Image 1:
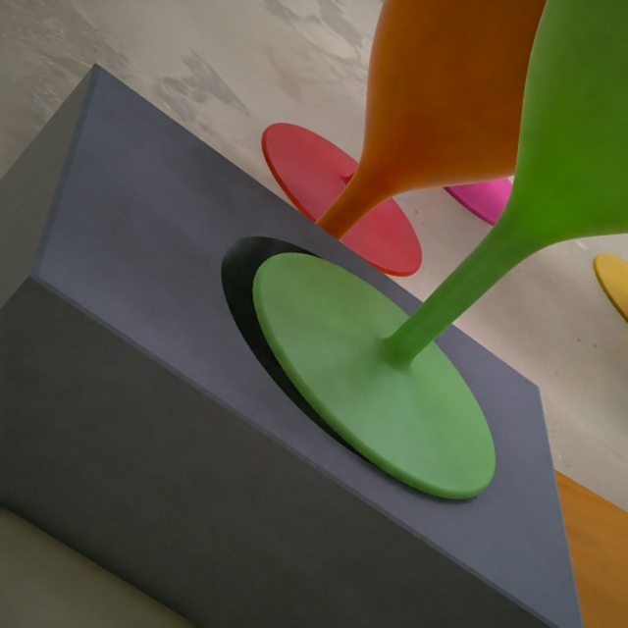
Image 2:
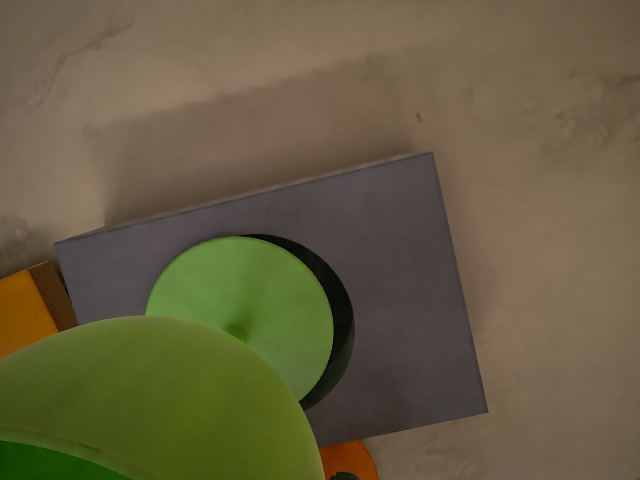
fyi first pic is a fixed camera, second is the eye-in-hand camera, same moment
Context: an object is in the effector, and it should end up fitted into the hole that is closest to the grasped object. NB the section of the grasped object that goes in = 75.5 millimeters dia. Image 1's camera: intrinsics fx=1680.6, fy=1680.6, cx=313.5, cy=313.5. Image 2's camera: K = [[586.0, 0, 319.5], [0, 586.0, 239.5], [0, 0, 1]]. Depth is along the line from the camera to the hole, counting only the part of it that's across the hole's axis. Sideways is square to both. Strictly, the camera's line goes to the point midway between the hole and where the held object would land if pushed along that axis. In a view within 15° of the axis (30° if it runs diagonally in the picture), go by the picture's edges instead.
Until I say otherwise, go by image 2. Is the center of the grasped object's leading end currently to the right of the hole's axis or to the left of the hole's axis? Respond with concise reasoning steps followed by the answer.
Leading end at (239, 329), hole at (258, 329)
Gap along the axis ≈ 0.8 mm
Pushed straight in, it lands at (239, 329)
Its miss has a component of 17.0 px to the left
Scale that way ≈ 2.49 px/mm
Offset = 17.0 / 2.49 = 6.8 mm
So: Left
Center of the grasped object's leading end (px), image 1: (374, 374)
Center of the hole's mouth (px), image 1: (349, 355)
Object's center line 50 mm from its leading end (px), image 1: (517, 234)
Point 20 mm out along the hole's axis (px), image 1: (403, 300)
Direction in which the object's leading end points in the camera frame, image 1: [-0.64, 0.65, 0.41]
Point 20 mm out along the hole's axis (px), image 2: (250, 346)
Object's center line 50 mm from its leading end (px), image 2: (211, 377)
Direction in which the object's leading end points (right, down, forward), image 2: [0.04, -0.15, 0.99]
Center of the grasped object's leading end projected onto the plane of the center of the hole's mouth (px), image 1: (372, 376)
